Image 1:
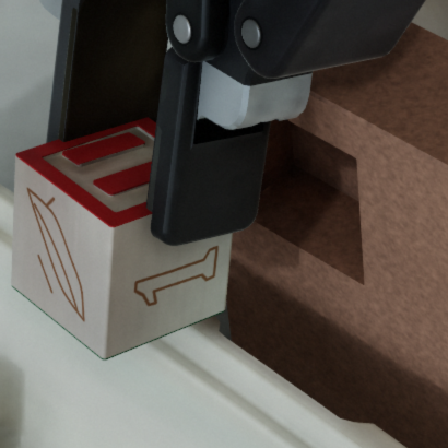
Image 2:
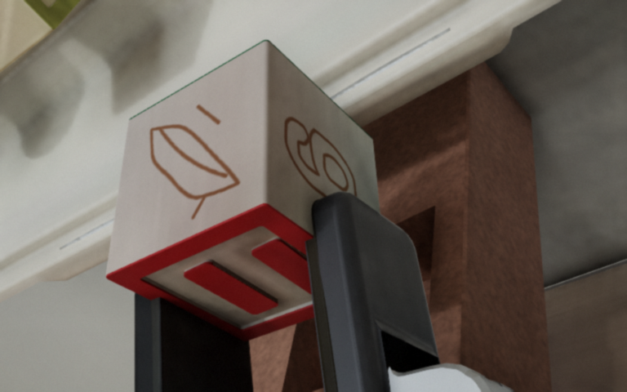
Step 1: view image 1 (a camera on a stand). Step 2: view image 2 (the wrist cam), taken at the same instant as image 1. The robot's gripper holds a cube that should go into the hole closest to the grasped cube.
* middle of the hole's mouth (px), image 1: [294, 186]
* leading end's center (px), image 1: [183, 211]
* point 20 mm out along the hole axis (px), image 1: [225, 241]
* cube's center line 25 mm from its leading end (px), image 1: [79, 249]
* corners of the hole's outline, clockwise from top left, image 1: [222, 84], [356, 158], [364, 285], [237, 211]
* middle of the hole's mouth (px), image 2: [358, 302]
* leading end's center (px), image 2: [307, 240]
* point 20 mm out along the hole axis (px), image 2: [289, 243]
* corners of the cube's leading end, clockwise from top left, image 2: [243, 200], [374, 139], [389, 291], [239, 344]
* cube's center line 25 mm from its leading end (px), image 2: [208, 171]
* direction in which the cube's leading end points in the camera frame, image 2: [0.59, 0.45, 0.67]
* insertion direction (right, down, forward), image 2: [0.67, 0.60, 0.44]
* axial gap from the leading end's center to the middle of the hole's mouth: 22.5 mm
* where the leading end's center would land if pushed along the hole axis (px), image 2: [389, 310]
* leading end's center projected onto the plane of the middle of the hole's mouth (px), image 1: [261, 149]
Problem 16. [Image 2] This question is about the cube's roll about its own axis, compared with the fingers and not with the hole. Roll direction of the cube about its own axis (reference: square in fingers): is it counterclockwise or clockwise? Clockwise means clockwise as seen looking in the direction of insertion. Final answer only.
clockwise
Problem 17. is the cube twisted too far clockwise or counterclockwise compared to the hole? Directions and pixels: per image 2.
counterclockwise
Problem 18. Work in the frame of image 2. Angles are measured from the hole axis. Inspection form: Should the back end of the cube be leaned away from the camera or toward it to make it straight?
The back end should be leaned 16.1° away from the camera.
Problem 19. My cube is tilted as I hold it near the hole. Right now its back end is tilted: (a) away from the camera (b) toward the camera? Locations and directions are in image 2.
b
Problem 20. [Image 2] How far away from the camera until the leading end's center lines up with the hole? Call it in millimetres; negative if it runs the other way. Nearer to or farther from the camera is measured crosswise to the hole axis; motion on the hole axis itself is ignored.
9.4
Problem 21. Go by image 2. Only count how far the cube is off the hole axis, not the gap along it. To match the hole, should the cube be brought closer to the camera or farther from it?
Farther
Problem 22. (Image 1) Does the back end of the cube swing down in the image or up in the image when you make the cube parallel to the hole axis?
down
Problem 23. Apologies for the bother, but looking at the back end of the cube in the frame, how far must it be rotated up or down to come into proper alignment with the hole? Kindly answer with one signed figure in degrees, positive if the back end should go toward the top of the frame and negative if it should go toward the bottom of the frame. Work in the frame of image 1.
-15.0°
